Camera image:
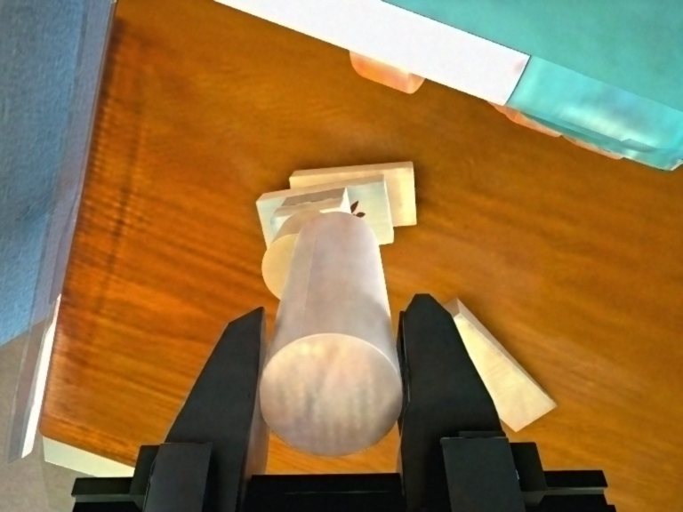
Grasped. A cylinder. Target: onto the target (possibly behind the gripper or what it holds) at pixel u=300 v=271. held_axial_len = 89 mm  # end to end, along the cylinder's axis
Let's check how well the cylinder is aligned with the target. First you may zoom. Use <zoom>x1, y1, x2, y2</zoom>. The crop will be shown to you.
<zoom>140, 0, 560, 420</zoom>
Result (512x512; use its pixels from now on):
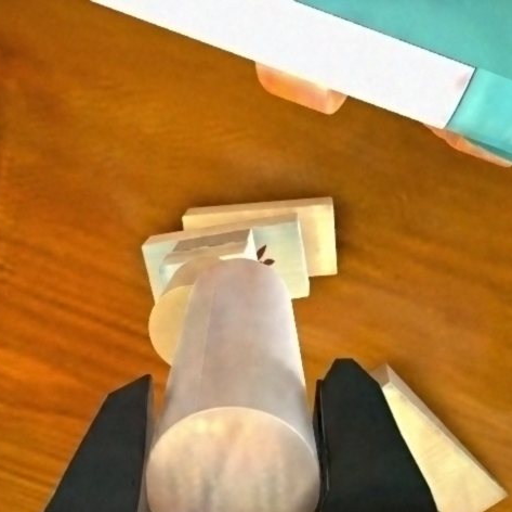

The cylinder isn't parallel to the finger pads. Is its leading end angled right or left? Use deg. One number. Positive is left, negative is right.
-1

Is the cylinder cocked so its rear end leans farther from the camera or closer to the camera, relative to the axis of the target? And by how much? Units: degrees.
closer, 3°

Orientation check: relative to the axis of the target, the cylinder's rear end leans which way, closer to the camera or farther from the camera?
closer

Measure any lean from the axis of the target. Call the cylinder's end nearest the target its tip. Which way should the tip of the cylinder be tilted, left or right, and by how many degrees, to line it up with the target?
Right, 4 degrees

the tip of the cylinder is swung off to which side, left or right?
left

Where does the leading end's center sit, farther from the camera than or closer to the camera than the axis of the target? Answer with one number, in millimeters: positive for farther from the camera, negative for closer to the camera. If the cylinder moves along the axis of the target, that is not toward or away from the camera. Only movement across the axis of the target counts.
-15.2

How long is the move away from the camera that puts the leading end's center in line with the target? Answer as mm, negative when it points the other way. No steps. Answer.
15.2
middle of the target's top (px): [195, 330]
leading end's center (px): [239, 307]
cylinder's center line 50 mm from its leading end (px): [236, 384]
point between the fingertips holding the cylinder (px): [233, 394]
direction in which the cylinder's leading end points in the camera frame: [0.01, -0.35, 0.94]
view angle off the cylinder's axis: 20°
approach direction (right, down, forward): [0.09, -0.36, 0.93]
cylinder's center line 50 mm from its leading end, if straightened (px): [217, 388]
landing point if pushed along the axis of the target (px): [242, 297]
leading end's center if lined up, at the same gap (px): [191, 341]
